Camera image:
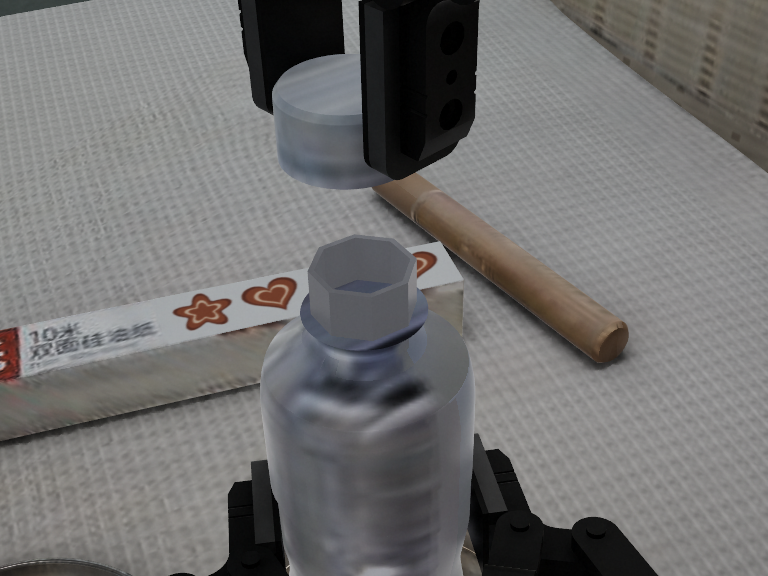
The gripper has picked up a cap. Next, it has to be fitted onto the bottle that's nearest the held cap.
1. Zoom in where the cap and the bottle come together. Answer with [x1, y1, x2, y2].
[120, 0, 510, 390]
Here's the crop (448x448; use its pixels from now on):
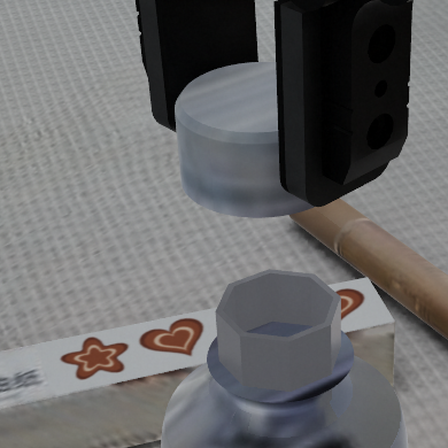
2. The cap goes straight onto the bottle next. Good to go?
No. Shift the cap 2.0 mm right and 1.2 mm to the far side. Then slide it straight on.
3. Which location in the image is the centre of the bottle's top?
(278, 303)
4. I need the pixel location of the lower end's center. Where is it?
(263, 175)
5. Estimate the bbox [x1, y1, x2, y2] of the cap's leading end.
[180, 136, 344, 217]
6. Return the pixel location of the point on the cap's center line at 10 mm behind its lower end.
(261, 128)
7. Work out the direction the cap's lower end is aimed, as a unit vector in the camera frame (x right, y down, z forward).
[0.02, 0.81, 0.59]
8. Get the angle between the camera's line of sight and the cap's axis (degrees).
61
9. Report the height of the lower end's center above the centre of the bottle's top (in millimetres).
31.3
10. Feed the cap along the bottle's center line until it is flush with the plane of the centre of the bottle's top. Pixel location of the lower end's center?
(269, 307)
